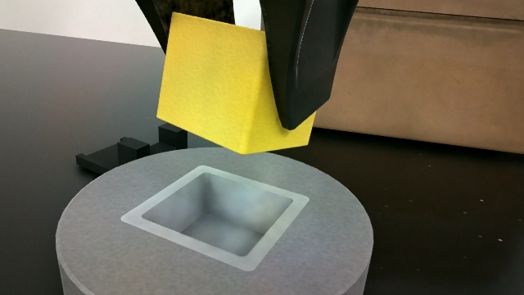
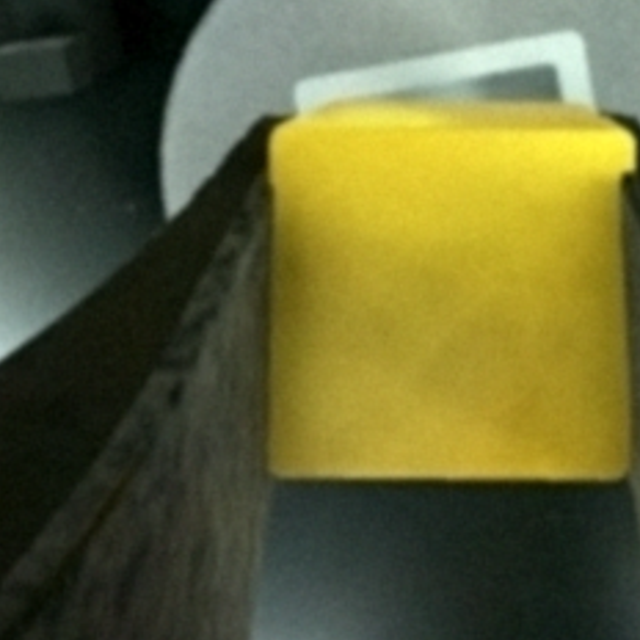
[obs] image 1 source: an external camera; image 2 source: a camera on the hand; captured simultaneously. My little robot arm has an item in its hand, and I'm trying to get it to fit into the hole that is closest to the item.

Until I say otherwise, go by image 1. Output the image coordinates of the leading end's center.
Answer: (234,131)
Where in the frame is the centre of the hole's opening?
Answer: (221,207)
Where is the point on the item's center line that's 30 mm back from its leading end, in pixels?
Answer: (254,33)
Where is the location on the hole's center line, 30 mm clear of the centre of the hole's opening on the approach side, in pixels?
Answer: (223,122)
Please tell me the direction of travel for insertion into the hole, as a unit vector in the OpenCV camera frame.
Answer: [-0.06, 0.91, 0.41]
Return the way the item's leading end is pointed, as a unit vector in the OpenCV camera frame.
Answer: [-0.21, 0.94, 0.25]
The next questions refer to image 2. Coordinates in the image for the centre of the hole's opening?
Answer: (462,187)
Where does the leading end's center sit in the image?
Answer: (457,230)
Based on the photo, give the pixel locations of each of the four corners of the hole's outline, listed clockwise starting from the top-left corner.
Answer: (325,102), (557,60), (594,268), (374,306)
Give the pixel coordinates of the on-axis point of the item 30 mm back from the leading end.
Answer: (450,299)
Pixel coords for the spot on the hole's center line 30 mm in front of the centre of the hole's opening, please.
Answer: (453,277)
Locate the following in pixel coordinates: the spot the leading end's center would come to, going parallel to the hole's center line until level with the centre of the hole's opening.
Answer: (465,160)
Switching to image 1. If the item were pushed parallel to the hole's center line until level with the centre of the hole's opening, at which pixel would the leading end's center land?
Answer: (231,202)
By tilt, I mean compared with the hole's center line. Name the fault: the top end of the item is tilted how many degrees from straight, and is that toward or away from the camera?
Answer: 8 degrees away from the camera
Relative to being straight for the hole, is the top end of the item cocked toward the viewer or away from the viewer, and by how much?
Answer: Away from the viewer, 8°
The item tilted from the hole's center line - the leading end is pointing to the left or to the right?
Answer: Left
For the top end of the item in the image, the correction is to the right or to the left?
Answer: left
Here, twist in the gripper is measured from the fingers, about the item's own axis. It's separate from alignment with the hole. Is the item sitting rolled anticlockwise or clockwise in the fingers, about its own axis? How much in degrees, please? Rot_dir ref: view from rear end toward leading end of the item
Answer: Clockwise, 1 degree
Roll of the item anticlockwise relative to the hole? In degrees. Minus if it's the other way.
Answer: -12
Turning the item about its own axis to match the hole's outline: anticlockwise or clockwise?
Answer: Anticlockwise
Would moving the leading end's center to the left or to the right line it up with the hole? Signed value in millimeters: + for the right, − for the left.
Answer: -3.3
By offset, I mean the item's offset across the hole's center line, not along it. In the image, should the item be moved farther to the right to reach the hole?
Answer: No
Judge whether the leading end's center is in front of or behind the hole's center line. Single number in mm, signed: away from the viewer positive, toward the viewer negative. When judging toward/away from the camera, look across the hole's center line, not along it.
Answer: 3.2
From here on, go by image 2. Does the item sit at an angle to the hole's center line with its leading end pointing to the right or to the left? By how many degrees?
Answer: 0 degrees
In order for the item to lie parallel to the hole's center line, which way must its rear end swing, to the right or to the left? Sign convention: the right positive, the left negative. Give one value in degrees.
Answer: 0
